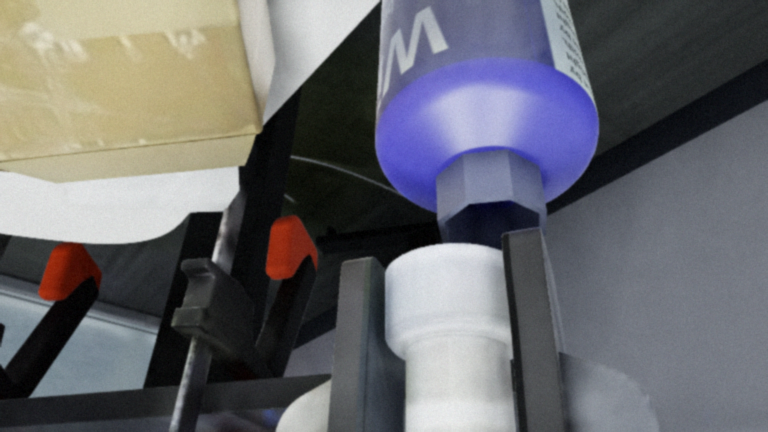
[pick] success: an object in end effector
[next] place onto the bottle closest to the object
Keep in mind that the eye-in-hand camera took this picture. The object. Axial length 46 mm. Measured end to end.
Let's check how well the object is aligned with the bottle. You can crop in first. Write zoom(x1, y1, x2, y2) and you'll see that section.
zoom(340, 112, 660, 432)
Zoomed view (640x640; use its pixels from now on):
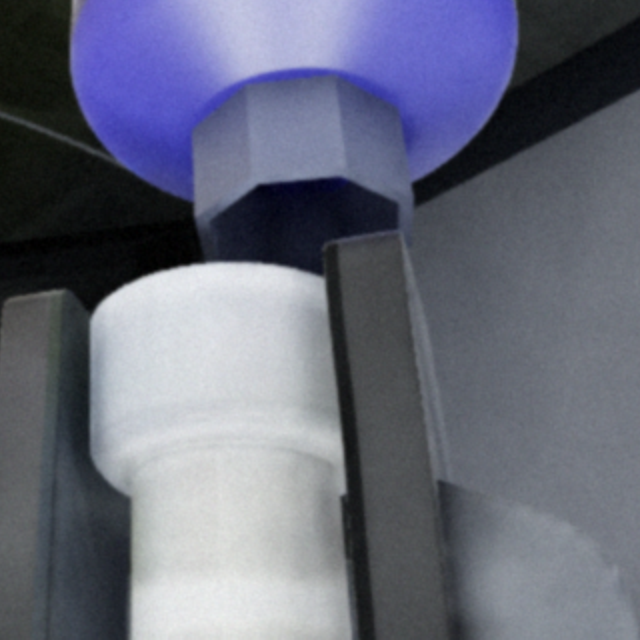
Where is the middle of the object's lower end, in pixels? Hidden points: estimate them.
(227, 329)
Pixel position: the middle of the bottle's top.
(304, 233)
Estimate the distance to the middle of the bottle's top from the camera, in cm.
11.9 cm
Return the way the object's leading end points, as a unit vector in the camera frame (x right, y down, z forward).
[0.03, -0.84, 0.54]
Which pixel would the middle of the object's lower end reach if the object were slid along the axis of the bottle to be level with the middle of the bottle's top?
(224, 260)
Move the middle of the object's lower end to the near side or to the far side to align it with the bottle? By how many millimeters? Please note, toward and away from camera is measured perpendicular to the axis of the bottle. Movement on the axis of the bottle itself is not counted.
Near side, 4.3 mm
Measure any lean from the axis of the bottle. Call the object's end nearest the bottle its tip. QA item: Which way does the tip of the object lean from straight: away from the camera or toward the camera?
The tip leans 2° toward the camera.
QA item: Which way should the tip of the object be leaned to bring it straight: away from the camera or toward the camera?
The tip should be leaned 2° away from the camera.
